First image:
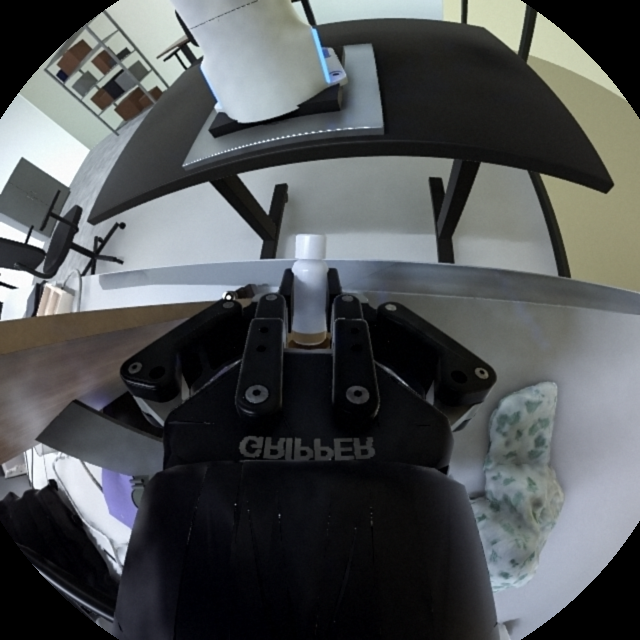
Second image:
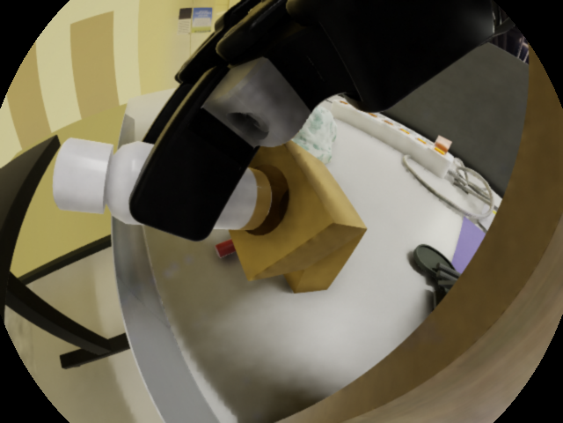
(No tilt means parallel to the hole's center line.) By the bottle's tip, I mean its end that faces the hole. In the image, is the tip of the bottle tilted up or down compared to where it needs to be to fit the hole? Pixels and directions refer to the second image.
up

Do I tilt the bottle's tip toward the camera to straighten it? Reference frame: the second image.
No.

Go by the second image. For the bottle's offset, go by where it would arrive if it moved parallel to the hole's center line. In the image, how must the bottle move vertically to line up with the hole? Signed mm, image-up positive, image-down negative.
+0.7 mm

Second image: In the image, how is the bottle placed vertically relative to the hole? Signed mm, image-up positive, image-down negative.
-0.7 mm
